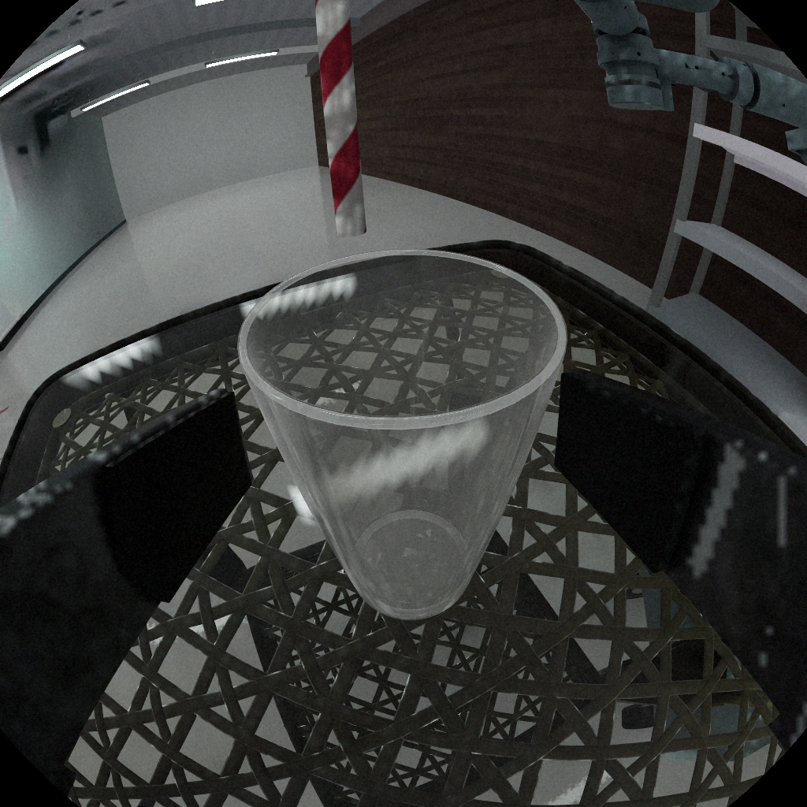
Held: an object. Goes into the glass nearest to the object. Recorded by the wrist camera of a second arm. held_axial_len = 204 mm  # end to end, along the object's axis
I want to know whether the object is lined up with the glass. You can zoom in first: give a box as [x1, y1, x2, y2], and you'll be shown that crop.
[200, 120, 700, 620]
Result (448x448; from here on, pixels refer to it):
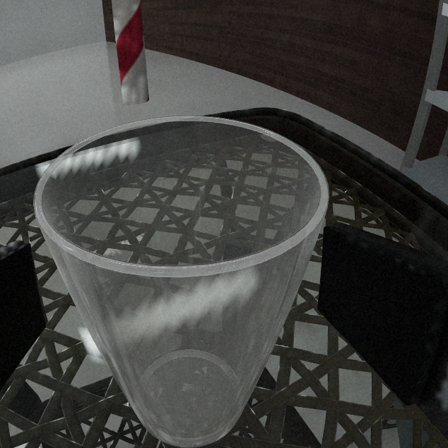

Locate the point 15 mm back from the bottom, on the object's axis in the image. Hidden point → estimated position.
(130, 43)

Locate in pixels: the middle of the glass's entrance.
(179, 163)

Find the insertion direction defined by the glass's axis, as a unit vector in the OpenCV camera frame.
[0.03, 0.72, 0.69]

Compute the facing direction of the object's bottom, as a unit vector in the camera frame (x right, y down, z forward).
[0.04, 0.71, 0.70]

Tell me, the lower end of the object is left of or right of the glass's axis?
Left

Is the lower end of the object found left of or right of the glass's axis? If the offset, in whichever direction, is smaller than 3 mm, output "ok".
Left

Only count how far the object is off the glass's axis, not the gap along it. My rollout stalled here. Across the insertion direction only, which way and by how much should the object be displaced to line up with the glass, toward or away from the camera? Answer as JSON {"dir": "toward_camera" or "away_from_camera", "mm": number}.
{"dir": "toward_camera", "mm": 24}

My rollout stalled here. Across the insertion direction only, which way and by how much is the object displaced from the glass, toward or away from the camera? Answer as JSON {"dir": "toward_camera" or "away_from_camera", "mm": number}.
{"dir": "away_from_camera", "mm": 24}

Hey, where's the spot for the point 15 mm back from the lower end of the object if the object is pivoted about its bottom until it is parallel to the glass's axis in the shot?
(130, 43)

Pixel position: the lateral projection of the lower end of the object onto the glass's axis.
(178, 132)

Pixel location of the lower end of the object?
(136, 100)

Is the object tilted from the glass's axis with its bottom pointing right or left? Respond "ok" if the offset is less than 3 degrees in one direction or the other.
ok

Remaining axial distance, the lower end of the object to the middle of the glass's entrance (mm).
6 mm

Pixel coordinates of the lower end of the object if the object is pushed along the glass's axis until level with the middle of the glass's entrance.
(138, 124)

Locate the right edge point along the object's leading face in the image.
(149, 99)
